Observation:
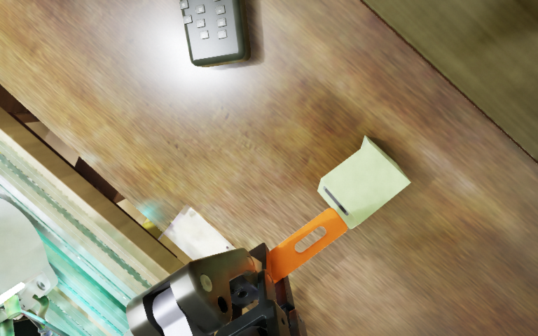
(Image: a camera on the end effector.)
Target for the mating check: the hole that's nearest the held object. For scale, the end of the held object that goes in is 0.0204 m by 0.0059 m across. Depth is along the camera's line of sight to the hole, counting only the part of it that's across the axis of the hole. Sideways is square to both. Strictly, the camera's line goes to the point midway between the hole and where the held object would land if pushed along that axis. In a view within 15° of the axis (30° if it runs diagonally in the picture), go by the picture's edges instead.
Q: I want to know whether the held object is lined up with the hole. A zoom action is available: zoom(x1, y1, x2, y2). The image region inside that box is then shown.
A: zoom(260, 190, 390, 320)
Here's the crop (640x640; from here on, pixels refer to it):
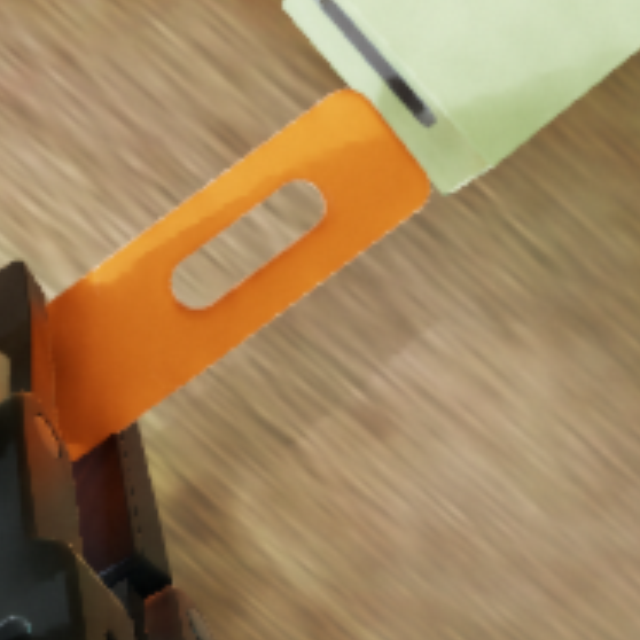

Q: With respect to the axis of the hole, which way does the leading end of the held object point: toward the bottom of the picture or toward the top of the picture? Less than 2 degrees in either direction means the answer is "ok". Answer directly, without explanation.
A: ok

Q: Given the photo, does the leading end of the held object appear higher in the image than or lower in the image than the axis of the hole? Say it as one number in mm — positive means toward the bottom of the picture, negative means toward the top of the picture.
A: 11.2

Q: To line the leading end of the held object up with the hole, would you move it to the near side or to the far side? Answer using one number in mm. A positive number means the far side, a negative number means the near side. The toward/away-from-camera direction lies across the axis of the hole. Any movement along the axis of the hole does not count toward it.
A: 2.2

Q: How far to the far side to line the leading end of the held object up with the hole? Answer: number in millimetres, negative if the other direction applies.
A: 2.2

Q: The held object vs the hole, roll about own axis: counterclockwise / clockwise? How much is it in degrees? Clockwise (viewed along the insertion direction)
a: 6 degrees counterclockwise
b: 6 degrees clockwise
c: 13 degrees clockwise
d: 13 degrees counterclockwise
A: b
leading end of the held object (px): [395, 134]
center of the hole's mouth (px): [370, 54]
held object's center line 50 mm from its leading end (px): [121, 340]
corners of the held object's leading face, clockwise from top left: [352, 85], [358, 81], [440, 185], [431, 186]
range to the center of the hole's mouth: 19.2 cm
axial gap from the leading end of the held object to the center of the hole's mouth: 5.6 mm
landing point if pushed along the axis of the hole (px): [424, 111]
